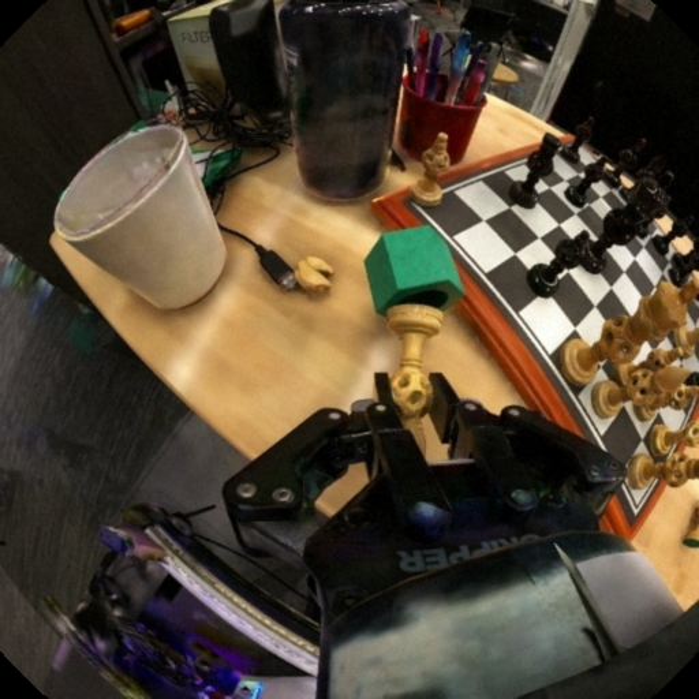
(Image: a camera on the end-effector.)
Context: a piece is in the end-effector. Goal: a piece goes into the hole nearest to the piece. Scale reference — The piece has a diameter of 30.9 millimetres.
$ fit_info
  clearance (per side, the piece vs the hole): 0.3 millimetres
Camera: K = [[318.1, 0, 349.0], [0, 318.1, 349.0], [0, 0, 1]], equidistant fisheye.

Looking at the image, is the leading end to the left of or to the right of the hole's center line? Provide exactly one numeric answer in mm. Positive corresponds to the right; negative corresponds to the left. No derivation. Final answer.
-5.2

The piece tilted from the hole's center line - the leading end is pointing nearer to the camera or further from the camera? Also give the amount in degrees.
nearer, 1°

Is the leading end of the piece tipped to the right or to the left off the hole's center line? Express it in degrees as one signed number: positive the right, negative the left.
17

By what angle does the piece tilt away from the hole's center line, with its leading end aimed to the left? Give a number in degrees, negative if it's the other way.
-17

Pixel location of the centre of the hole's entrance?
[421, 303]

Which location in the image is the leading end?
[414, 314]

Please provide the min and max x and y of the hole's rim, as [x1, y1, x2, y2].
[394, 290, 448, 316]

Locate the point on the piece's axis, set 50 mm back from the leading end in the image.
[408, 405]

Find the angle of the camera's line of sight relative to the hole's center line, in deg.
67°

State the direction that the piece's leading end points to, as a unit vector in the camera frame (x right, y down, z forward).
[0.11, -0.97, 0.20]

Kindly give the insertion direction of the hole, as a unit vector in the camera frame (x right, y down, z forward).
[-0.17, -0.94, 0.31]

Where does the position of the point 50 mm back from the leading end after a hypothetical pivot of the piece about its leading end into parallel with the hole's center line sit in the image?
[436, 403]

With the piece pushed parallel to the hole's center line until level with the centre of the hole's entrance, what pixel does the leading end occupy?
[412, 305]
